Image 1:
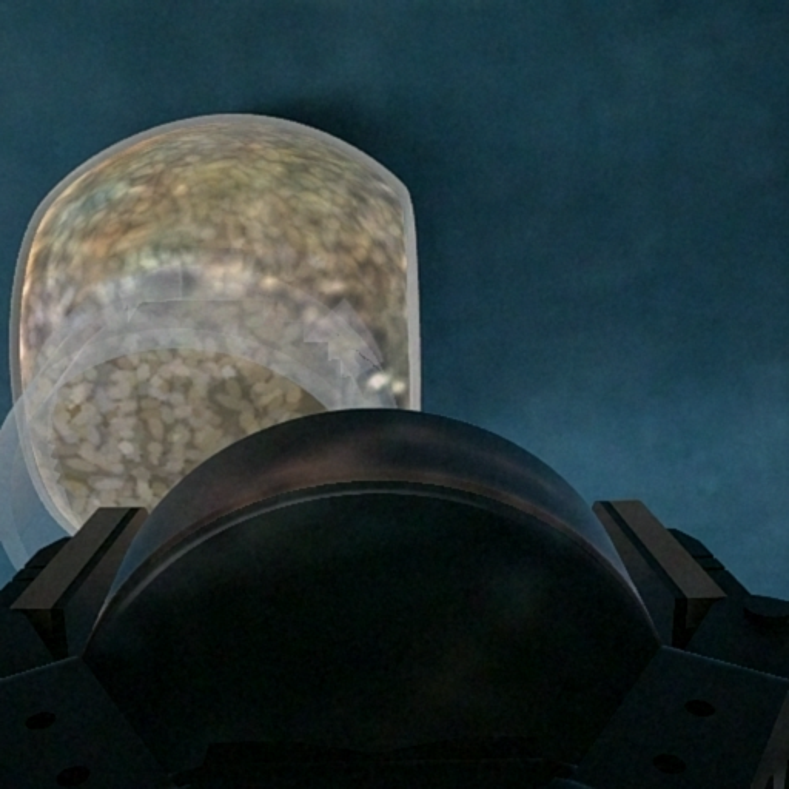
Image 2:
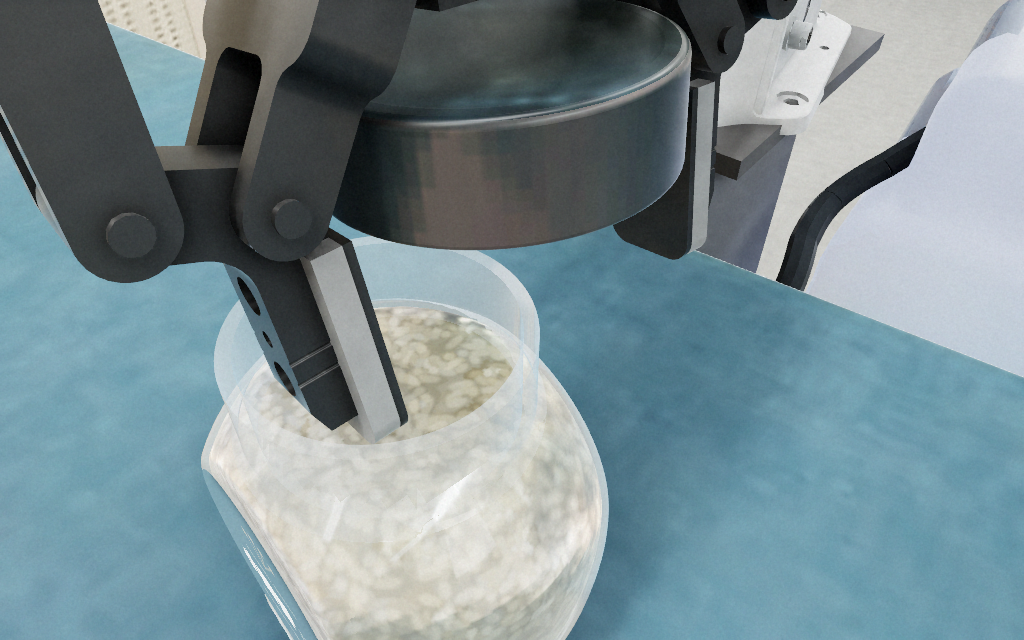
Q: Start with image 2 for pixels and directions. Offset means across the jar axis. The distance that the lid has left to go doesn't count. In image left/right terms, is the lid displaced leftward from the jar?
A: No
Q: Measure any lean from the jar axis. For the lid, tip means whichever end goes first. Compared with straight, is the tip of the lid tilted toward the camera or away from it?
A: The tip is tilted 6.2° toward the camera.
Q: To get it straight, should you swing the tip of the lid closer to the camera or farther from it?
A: farther
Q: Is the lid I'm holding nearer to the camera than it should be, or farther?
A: It's farther than it should be.
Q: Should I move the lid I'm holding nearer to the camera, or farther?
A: I should move it nearer.
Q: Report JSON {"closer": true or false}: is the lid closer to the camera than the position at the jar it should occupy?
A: {"closer": false}
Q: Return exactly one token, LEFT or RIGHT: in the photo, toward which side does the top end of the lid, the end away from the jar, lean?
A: LEFT
